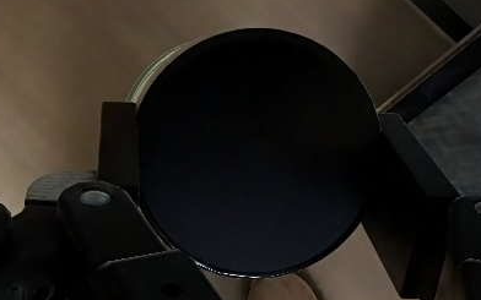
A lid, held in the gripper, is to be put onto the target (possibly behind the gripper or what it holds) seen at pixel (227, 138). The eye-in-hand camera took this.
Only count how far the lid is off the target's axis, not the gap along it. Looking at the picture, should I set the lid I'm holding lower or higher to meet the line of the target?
higher

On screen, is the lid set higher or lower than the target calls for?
lower

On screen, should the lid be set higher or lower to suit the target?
higher

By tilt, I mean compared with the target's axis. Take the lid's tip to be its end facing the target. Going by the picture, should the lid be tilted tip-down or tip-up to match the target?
tip-down

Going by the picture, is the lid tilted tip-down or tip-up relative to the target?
tip-up

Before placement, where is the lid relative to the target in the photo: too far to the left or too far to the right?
It's too far to the right.

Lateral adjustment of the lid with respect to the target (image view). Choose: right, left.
Left
